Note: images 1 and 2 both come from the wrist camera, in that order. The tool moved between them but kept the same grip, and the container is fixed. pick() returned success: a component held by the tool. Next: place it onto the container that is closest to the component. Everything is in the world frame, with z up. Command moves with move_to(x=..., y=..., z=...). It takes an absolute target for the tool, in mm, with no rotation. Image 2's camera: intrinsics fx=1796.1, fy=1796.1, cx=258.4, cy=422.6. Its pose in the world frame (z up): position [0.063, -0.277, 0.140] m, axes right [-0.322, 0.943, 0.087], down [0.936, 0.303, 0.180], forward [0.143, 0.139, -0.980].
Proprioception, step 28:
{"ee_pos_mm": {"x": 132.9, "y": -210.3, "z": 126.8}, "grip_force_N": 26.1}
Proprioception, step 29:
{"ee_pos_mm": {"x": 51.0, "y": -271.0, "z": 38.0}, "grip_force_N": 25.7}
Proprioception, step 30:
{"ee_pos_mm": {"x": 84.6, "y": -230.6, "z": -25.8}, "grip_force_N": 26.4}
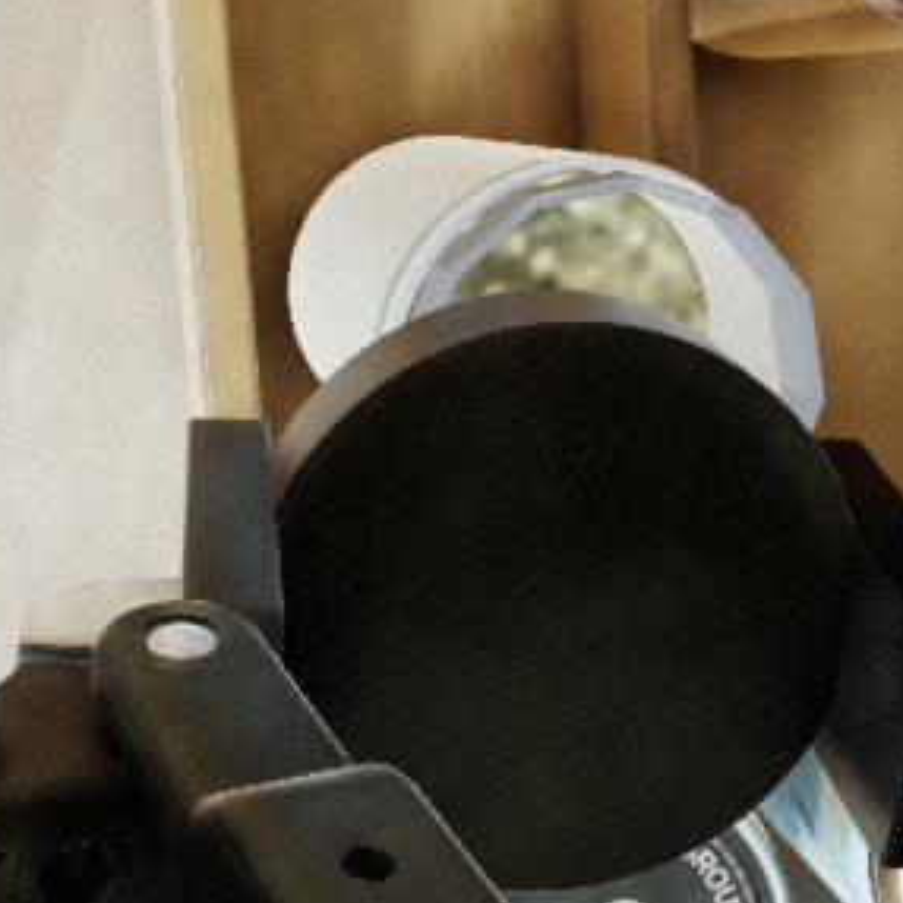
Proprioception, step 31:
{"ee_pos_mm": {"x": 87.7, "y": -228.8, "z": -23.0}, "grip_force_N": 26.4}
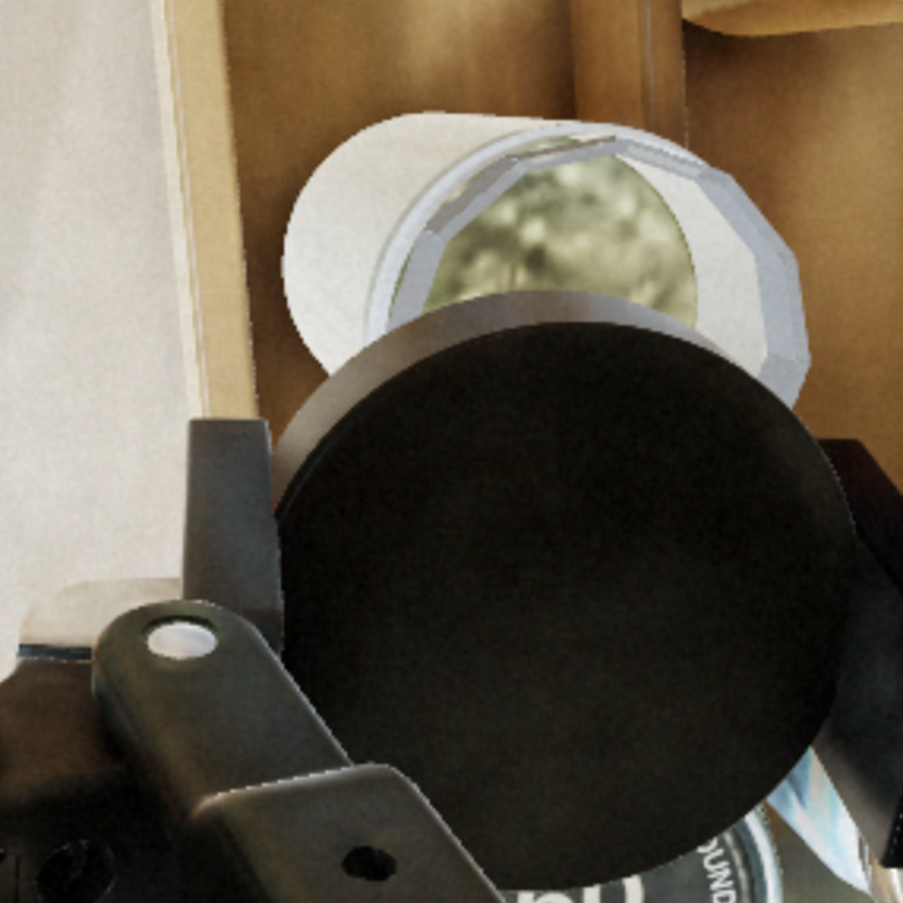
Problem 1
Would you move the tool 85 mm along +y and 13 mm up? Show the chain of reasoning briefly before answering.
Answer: Now at {"x": 87.7, "y": -228.8, "z": -23.0}
Move by {"x": 0.0, "y": 85.0, "z": 13.0}
x: 87.7 + 0.0 = 87.7
y: -228.8 + 85.0 = -143.8
z: -23.0 + 13.0 = -10.0
So: move_to(x=87.7, y=-143.8, z=-10.0)
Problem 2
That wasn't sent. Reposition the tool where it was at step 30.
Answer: move_to(x=84.6, y=-230.6, z=-25.8)
